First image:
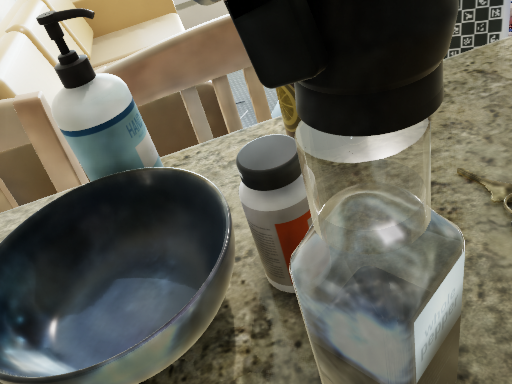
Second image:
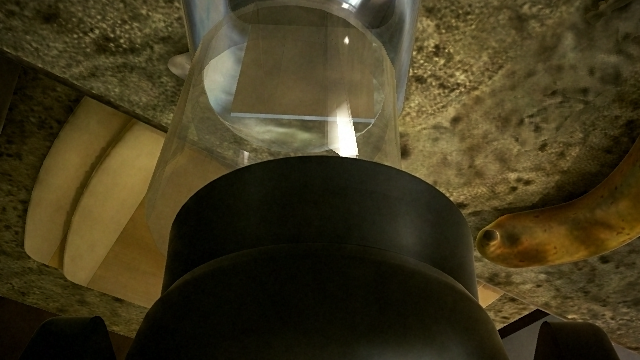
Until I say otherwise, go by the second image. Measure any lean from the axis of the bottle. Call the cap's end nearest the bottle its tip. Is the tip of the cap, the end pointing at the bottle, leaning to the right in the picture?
No

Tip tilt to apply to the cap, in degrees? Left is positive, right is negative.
-2°

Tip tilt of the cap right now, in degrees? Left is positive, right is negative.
+2°

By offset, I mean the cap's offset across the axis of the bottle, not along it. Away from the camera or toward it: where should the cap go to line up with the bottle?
Away from it

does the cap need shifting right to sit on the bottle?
no

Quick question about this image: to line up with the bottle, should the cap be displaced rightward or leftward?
It should be displaced leftward.

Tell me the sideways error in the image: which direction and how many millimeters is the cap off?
Right, 7.9 mm
